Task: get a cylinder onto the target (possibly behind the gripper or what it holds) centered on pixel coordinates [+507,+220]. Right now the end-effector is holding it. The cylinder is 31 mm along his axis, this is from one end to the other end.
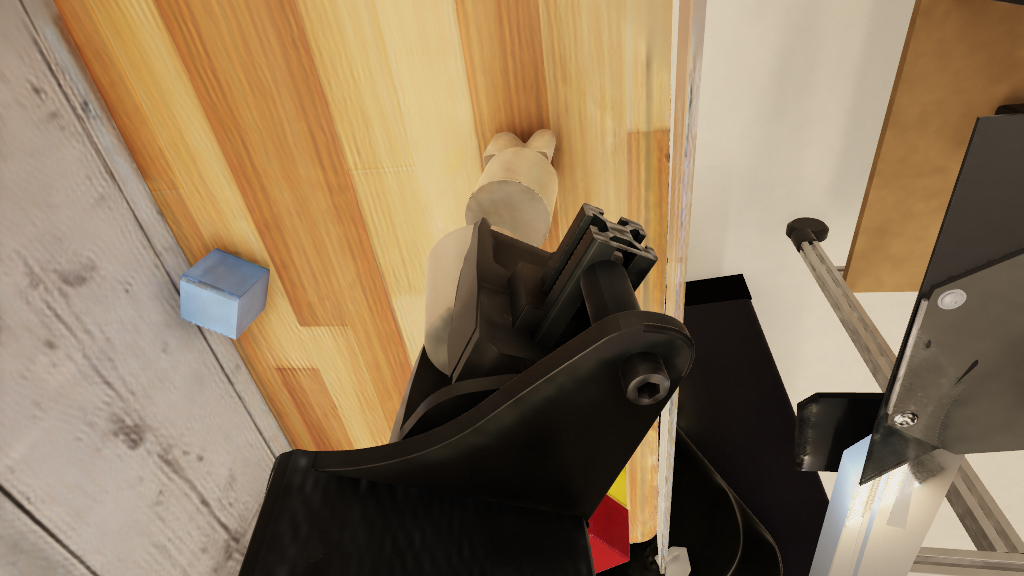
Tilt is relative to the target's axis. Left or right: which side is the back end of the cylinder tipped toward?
Right
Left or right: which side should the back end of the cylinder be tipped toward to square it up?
Left
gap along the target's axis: 30.4 mm
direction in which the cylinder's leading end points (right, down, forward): [-0.11, -0.63, 0.77]
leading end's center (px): [478, 266]
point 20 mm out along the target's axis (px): [496, 251]
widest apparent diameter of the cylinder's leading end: 103 px
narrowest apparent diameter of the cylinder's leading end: 82 px
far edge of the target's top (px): [494, 255]
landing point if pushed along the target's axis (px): [497, 217]
